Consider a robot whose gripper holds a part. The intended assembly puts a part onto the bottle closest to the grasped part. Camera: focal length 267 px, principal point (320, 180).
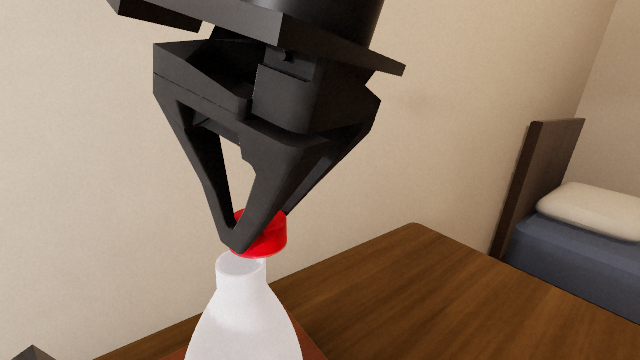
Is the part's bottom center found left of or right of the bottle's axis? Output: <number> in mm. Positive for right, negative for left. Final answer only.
9
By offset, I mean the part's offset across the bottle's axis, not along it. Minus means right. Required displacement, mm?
9 mm
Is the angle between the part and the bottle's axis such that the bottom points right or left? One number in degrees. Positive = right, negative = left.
1
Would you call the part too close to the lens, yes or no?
No
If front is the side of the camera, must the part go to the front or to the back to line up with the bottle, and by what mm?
To the front, 11 mm.
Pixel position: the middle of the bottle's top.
(241, 260)
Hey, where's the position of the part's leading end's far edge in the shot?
(257, 228)
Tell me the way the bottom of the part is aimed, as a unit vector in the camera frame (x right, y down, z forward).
[-0.04, 0.95, 0.32]
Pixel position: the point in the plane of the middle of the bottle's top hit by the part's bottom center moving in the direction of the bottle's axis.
(258, 246)
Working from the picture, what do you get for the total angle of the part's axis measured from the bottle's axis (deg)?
1 degree
